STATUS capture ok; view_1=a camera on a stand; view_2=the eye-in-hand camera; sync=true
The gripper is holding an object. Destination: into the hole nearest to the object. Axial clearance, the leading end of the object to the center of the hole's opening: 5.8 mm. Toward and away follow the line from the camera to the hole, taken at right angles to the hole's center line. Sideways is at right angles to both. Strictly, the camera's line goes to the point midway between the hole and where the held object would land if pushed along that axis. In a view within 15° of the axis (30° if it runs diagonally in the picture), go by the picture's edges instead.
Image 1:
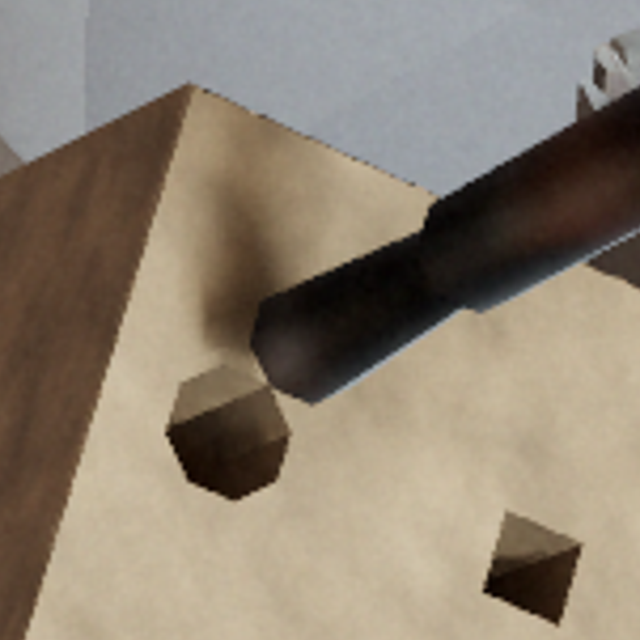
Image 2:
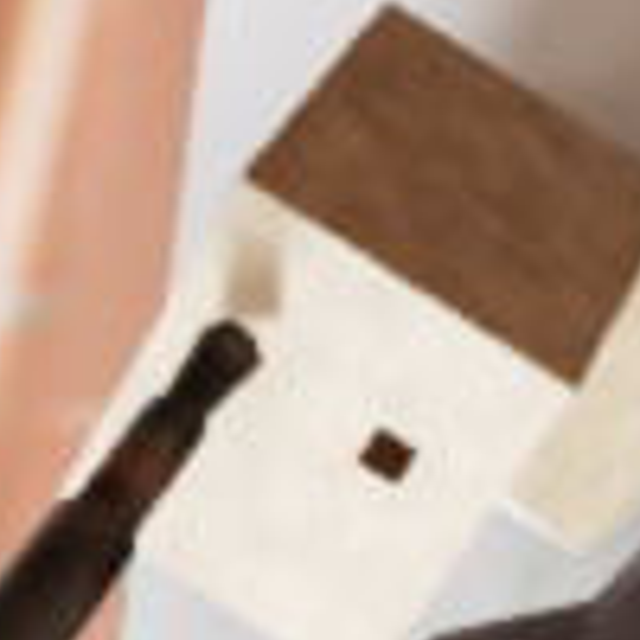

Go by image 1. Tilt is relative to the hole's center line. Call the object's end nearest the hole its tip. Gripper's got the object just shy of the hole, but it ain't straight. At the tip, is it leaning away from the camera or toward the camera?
Toward

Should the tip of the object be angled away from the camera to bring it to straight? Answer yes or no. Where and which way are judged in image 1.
yes

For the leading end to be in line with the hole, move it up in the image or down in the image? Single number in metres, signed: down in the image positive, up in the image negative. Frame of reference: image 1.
0.003

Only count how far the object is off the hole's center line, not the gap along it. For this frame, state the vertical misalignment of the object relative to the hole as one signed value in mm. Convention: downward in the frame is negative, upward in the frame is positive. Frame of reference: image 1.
+3 mm

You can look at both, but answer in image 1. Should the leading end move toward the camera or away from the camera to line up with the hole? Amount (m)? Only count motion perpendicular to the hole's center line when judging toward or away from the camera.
0.003 m toward

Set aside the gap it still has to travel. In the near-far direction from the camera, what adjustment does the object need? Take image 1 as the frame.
Move it nearer the camera.

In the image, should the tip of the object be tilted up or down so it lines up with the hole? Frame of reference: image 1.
up

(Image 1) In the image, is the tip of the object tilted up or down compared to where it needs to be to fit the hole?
down
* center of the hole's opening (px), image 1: x=228, y=432
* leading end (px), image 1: x=295, y=350
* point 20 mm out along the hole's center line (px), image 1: x=390, y=363
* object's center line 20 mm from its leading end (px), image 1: x=474, y=250
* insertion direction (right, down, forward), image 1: [-0.41, 0.17, 0.90]
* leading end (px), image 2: x=227, y=349
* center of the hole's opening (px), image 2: x=227, y=353
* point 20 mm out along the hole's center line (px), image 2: x=163, y=437
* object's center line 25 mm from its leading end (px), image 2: x=158, y=443
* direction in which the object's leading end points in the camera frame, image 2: [0.32, -0.49, 0.81]
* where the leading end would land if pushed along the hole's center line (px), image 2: x=244, y=326
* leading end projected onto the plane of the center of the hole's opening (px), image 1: x=249, y=370

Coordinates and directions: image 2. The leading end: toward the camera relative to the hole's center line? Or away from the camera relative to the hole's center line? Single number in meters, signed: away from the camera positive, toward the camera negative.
-0.004

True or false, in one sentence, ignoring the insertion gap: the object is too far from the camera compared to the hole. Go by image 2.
False, it is not too far from the camera.
